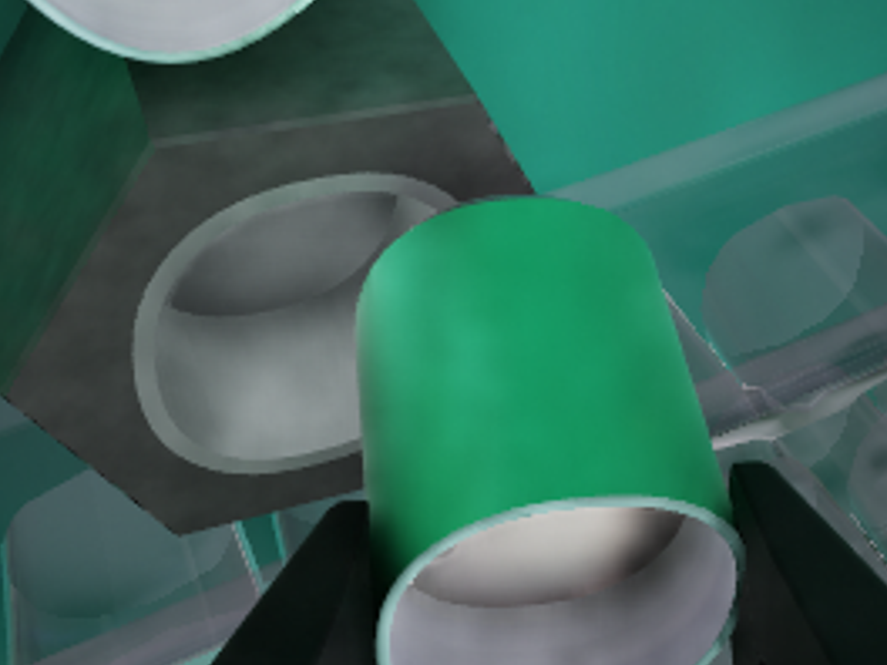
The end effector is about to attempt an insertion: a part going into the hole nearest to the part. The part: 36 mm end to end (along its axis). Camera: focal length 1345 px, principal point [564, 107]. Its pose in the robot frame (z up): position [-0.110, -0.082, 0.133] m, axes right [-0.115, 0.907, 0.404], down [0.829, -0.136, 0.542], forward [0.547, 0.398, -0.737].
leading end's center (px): [501, 288]
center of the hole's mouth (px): [318, 332]
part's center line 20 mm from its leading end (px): [533, 458]
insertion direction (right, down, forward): [-0.40, -0.54, 0.74]
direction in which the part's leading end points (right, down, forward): [-0.17, -0.61, 0.77]
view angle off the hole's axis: 46 deg
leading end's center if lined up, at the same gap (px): [327, 353]
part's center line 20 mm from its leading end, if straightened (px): [588, 440]
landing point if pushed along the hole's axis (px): [490, 269]
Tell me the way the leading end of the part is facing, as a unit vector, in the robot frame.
[-0.06, 0.24, -0.97]
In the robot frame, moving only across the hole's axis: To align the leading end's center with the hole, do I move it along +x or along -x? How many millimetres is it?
4 mm +x
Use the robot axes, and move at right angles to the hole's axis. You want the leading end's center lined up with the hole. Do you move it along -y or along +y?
-y
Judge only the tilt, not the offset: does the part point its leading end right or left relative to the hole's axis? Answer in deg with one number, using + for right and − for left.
14
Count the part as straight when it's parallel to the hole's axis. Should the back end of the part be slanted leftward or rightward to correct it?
It should be slanted rightward.
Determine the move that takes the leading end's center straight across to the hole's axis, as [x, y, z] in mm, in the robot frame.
[3.6, -17.0, 0.0]
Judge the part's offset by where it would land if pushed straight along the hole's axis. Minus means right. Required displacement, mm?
17 mm
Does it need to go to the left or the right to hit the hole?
left
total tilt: 14 deg
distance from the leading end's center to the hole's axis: 17 mm
